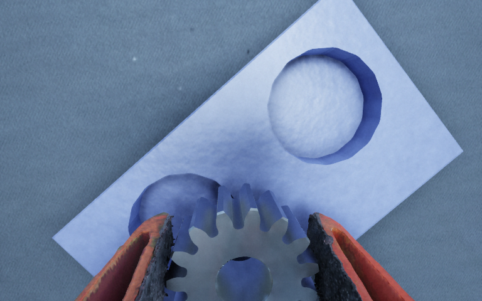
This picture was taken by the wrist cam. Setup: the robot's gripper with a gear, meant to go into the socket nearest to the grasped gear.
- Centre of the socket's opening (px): [185, 228]
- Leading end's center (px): [239, 240]
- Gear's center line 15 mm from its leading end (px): [241, 263]
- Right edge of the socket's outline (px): [242, 232]
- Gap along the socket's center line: 11.9 mm
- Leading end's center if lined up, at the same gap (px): [181, 241]
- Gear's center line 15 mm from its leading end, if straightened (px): [242, 262]
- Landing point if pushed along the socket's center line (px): [237, 227]
